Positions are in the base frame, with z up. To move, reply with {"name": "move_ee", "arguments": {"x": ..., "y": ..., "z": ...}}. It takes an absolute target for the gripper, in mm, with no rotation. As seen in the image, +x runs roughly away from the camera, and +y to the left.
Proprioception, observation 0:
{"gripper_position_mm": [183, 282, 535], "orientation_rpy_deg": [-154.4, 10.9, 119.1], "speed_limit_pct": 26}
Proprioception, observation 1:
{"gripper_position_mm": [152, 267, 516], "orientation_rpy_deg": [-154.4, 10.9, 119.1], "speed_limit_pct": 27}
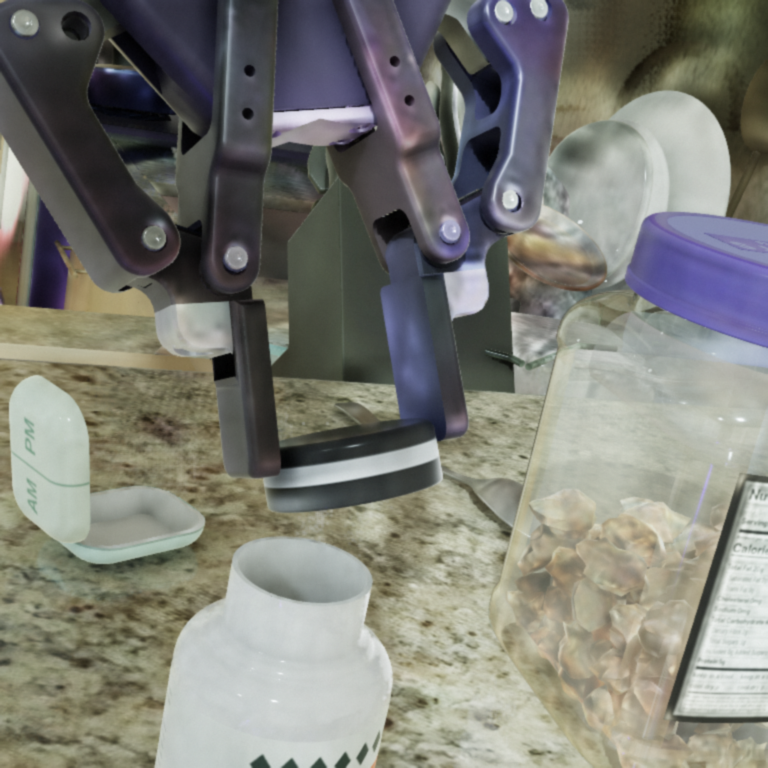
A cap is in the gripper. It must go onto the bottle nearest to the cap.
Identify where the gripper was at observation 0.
[183, 282, 535]

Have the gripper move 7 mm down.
{"name": "move_ee", "arguments": {"x": 152, "y": 267, "z": 509}}

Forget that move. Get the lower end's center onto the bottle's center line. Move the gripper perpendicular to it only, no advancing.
{"name": "move_ee", "arguments": {"x": 142, "y": 276, "z": 516}}

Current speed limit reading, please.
27%
